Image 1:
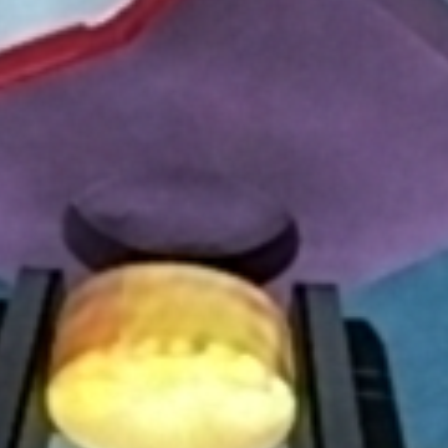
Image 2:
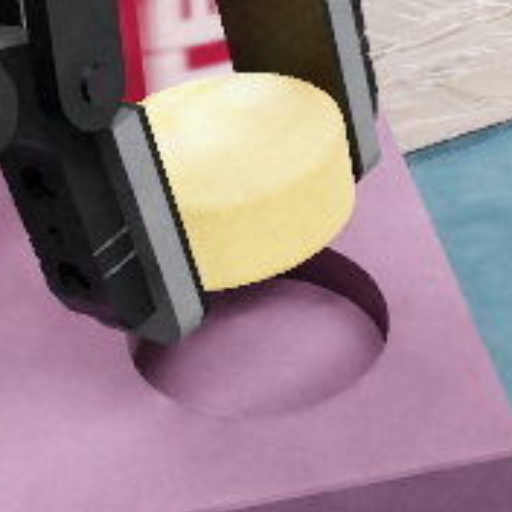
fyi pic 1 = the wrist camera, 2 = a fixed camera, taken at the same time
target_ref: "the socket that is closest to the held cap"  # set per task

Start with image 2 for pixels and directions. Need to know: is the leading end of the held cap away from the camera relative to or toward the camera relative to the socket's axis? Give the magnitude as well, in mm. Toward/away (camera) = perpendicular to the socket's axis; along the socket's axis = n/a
2.0 mm away
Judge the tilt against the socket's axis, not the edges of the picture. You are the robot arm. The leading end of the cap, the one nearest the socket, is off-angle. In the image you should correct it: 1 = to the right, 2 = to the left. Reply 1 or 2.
2
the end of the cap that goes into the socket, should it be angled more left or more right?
left
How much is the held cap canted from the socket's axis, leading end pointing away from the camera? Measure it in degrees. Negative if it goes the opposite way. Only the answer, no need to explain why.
-7
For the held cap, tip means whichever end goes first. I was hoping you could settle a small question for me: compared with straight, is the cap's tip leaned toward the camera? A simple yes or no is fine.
Yes
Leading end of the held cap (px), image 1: [172, 331]
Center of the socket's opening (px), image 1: [180, 241]
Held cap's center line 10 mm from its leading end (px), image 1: [169, 382]
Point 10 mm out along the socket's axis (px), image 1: [176, 288]
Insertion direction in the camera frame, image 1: [0.07, -0.79, 0.61]
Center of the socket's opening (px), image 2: [257, 322]
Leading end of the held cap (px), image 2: [234, 224]
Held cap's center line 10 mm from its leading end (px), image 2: [222, 170]
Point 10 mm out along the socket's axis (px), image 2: [253, 277]
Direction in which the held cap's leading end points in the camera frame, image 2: [0.17, 0.72, 0.67]
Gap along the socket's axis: 19.9 mm
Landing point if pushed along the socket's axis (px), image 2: [241, 315]
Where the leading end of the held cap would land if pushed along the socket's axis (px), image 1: [179, 231]
